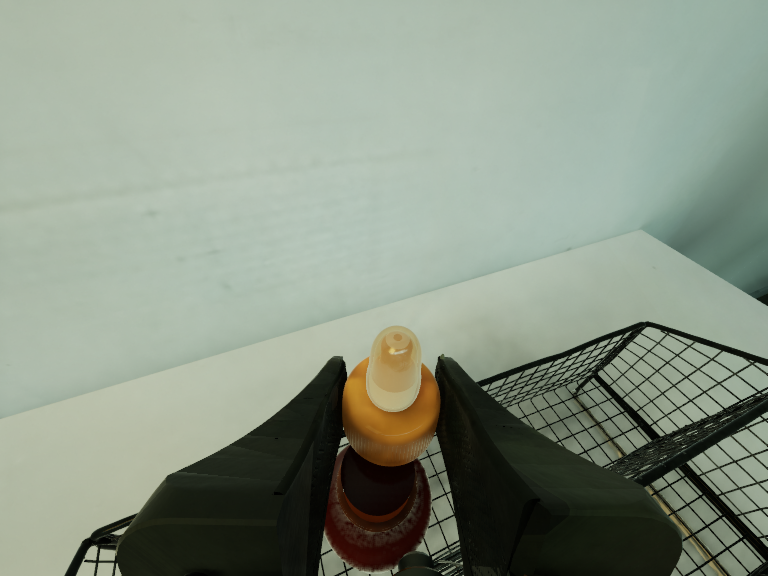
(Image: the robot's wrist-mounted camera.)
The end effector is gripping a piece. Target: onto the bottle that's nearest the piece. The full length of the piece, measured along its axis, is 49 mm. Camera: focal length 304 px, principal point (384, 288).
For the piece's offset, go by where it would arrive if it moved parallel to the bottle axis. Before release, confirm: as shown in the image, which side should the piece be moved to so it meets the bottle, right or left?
Left
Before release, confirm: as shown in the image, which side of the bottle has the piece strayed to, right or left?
Right
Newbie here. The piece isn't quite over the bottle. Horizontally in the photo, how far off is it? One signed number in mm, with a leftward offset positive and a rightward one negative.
-3 mm
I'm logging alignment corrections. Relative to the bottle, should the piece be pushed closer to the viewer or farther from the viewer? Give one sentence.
It should be pushed closer to the viewer.
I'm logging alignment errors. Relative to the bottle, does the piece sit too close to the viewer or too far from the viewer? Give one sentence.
It sits too far from the viewer.
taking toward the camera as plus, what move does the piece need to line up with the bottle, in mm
+16 mm
